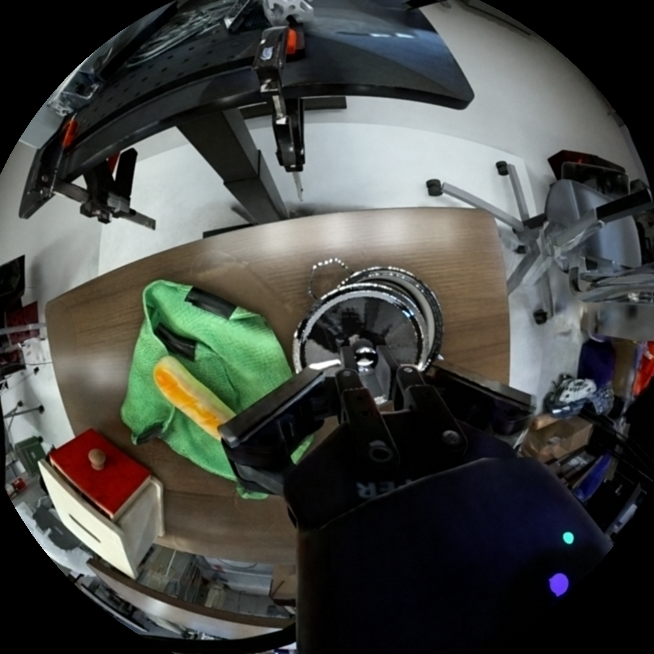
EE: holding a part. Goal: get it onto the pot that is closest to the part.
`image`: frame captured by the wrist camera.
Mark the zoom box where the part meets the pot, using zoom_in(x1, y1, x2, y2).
zoom_in(200, 180, 500, 480)
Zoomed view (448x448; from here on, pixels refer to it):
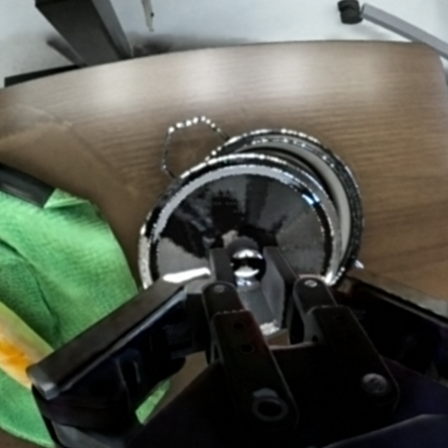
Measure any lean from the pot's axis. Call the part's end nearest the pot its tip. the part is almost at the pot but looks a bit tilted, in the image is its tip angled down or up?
its tip is angled up.
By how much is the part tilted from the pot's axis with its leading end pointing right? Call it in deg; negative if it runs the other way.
0
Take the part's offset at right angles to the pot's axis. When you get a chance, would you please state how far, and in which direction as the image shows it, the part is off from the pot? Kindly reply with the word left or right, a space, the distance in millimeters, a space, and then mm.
left 19.2 mm
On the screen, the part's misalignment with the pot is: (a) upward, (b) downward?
(b) downward
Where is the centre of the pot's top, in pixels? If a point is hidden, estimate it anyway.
(277, 228)
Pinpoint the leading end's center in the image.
(243, 258)
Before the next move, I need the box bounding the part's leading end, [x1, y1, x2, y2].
[138, 153, 340, 342]
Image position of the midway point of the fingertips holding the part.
(244, 266)
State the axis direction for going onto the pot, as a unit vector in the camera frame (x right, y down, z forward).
[-0.02, -0.10, 0.99]
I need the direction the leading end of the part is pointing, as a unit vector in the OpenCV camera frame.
[-0.02, -0.30, 0.95]
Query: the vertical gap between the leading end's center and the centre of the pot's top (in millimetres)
12.6
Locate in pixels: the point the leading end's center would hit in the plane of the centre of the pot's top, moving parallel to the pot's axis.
(239, 253)
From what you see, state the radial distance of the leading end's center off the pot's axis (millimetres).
22.9
